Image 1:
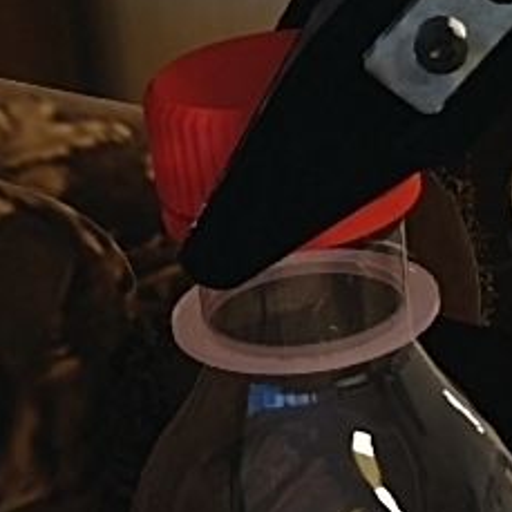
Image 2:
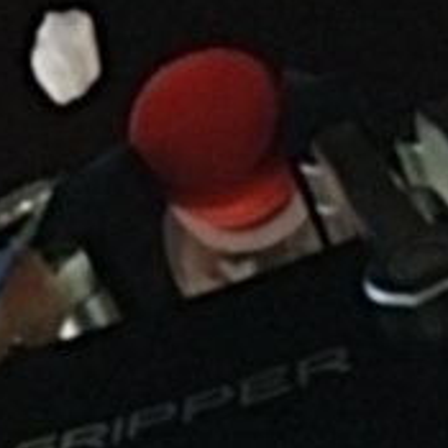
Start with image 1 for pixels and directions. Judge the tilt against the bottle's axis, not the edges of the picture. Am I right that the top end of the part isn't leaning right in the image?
Yes
